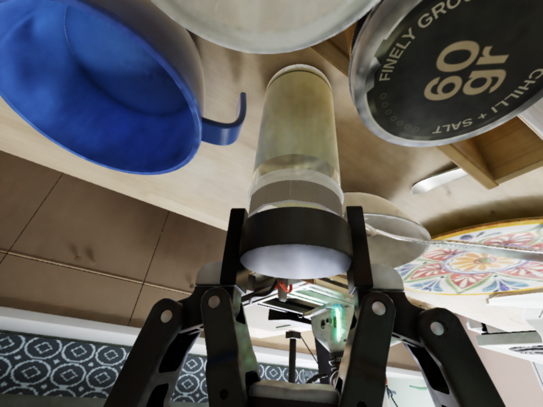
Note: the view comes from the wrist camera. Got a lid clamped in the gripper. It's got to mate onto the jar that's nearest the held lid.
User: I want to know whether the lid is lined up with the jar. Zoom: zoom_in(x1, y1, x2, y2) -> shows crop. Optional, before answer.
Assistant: zoom_in(190, 110, 390, 310)
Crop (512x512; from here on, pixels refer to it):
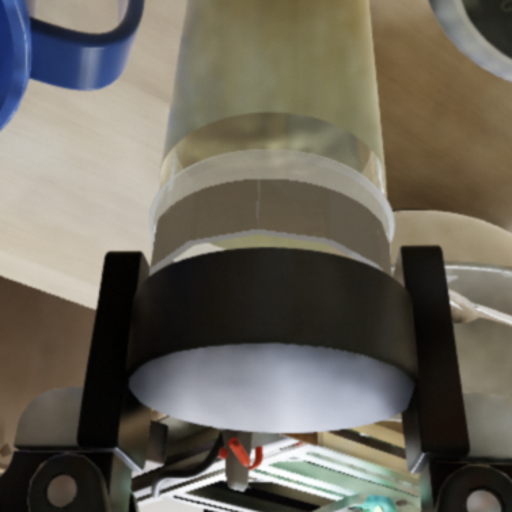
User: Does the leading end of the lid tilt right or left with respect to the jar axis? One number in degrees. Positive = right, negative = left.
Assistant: -1
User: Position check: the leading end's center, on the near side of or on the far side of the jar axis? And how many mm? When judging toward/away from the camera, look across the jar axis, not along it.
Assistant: far side, 2 mm
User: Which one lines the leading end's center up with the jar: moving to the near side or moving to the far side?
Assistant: near side
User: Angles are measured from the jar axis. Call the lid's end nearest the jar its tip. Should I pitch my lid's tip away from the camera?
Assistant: Yes.
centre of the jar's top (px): [267, 300]
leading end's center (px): [270, 314]
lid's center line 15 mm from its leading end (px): [269, 394]
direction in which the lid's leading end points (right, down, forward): [0.06, -0.86, 0.50]
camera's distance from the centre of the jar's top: 12.4 cm
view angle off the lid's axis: 66°
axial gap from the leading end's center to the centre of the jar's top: 2 mm
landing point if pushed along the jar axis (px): [270, 305]
